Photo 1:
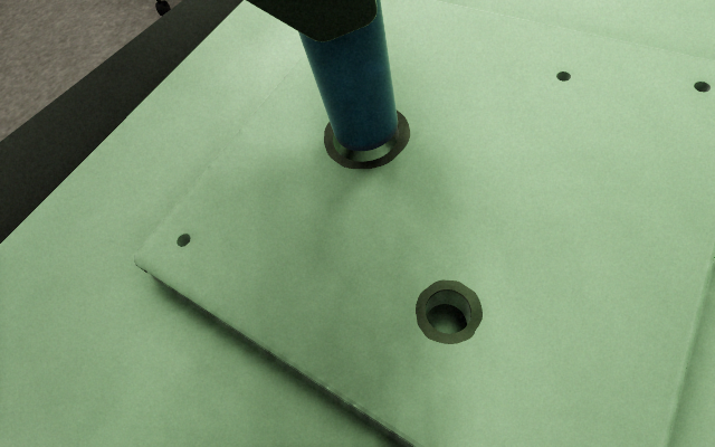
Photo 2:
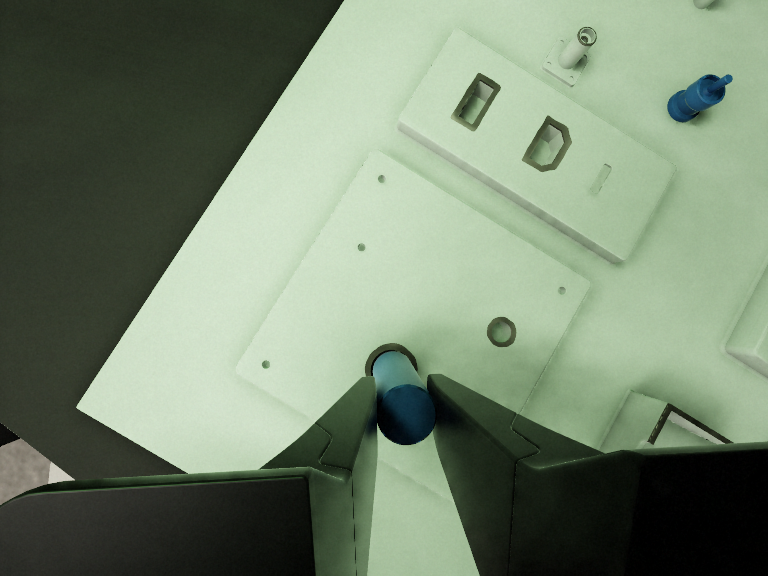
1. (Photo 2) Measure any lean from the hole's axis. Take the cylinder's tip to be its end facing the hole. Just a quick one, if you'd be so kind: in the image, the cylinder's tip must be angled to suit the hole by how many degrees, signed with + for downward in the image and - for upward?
+2.0°
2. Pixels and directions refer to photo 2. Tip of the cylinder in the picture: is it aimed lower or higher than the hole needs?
higher
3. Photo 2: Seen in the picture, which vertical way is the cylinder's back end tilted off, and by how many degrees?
Down, 2.0°
